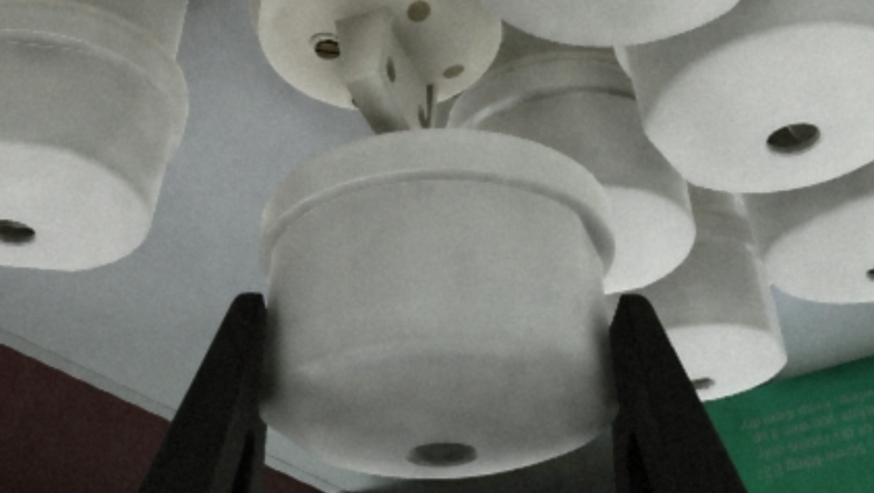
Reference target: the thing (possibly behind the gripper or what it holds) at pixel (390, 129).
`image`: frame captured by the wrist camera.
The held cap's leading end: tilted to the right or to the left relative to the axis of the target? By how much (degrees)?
0 degrees
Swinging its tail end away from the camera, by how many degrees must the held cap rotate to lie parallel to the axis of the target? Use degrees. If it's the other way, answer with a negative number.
-1
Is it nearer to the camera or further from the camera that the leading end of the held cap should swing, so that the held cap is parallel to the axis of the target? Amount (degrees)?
Further, 1 degree
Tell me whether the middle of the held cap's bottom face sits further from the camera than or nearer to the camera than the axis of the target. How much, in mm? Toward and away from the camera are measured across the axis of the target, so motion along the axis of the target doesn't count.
Nearer, 1.1 mm
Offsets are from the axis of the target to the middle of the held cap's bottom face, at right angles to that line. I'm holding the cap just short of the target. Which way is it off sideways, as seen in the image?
Right.
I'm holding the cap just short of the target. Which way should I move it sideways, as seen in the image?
Left.
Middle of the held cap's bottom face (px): (437, 227)
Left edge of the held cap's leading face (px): (263, 229)
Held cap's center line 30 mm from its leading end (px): (442, 445)
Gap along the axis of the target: 18.3 mm
